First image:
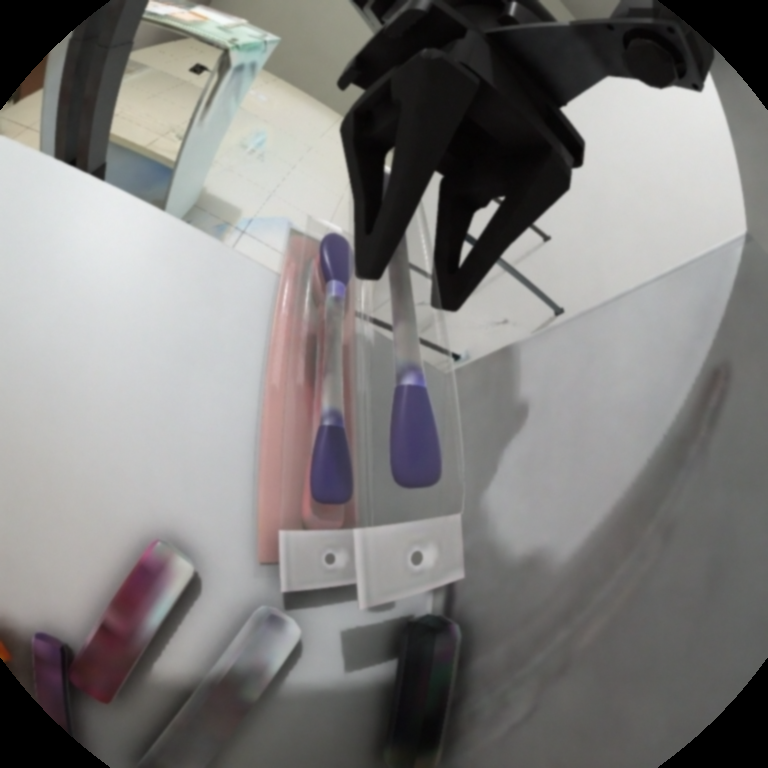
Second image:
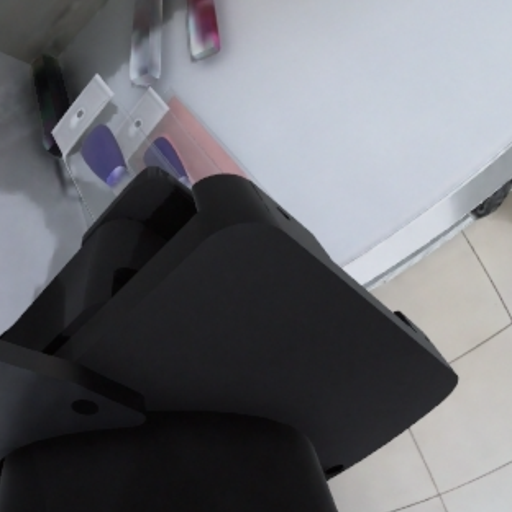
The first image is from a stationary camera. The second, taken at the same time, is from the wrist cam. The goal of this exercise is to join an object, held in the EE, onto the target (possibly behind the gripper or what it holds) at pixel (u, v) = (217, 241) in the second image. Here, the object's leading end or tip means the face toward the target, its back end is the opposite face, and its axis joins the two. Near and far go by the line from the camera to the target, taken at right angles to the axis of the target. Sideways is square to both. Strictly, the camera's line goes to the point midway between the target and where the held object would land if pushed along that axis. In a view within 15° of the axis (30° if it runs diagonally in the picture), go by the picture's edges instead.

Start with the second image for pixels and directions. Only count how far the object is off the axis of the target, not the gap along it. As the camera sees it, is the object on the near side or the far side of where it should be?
the far side
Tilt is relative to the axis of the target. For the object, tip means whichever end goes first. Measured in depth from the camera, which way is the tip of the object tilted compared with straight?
Away from the camera
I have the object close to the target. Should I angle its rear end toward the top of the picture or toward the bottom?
Bottom
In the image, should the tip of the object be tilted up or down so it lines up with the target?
up
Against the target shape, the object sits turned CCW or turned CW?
CCW
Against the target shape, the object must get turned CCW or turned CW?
CW
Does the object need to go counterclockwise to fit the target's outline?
No
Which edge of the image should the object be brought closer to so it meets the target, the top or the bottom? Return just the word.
bottom
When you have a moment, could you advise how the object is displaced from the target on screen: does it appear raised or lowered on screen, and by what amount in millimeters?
Raised, 6 mm
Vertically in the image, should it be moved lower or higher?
Lower
